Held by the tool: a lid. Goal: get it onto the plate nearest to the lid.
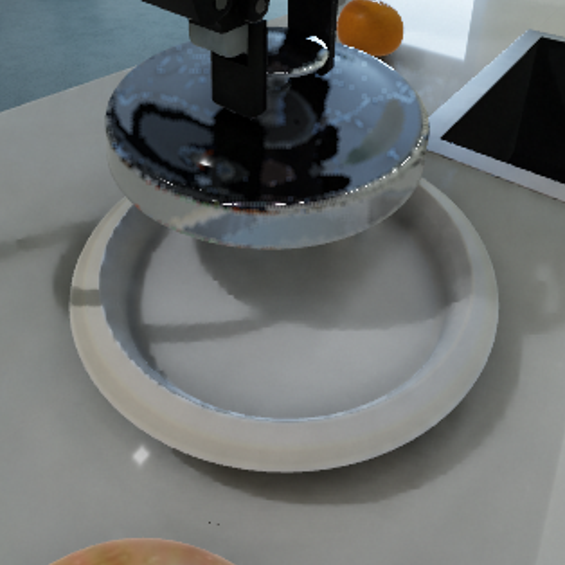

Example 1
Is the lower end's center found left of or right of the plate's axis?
left
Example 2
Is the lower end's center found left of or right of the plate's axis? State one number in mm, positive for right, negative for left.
-11.0
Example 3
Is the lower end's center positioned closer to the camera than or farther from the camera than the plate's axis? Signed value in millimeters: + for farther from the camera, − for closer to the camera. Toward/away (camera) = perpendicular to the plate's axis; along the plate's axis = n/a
36.1
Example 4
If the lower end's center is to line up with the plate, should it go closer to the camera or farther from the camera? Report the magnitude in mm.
closer, 36.1 mm
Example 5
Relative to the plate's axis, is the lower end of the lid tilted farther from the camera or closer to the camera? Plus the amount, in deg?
farther, 5°
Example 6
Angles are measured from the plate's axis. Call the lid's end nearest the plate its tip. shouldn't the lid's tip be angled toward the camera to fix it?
yes
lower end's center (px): x=271, y=131
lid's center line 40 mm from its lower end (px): x=276, y=47
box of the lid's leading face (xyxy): [107, 59, 423, 252]
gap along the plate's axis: 26.2 mm
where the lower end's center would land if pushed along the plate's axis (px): x=269, y=183
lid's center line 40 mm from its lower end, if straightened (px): x=274, y=43
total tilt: 6°
